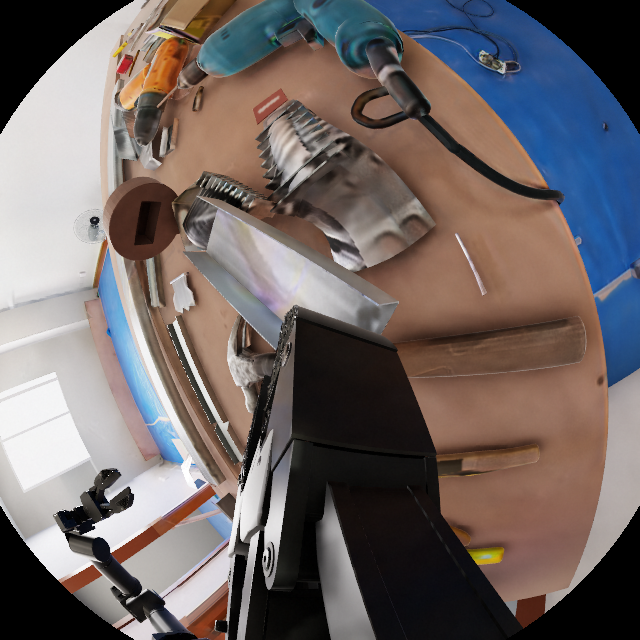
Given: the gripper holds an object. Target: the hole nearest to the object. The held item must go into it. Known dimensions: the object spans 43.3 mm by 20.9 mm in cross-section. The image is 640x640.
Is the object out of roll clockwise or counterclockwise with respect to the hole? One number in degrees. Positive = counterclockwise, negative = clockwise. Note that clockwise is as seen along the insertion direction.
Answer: -1
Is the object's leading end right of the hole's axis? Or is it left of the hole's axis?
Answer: Right
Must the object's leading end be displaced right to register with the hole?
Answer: No
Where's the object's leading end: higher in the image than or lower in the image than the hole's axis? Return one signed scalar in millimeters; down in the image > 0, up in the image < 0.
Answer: -13
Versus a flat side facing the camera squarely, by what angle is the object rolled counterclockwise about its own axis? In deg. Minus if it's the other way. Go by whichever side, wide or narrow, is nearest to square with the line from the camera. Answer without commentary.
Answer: 27
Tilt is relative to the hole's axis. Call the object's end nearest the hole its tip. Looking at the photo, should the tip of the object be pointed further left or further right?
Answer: It should be pointed further left.
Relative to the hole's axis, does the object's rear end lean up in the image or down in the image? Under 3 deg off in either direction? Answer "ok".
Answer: Up
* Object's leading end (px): [201, 225]
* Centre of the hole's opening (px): [147, 223]
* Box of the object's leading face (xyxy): [182, 195, 221, 252]
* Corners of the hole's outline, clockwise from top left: [141, 201], [161, 201], [153, 243], [134, 245]
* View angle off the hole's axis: 29 deg
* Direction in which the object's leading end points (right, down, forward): [-0.70, -0.55, 0.46]
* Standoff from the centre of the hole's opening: 77 mm
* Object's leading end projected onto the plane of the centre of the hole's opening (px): [162, 198]
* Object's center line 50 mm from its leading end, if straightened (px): [241, 254]
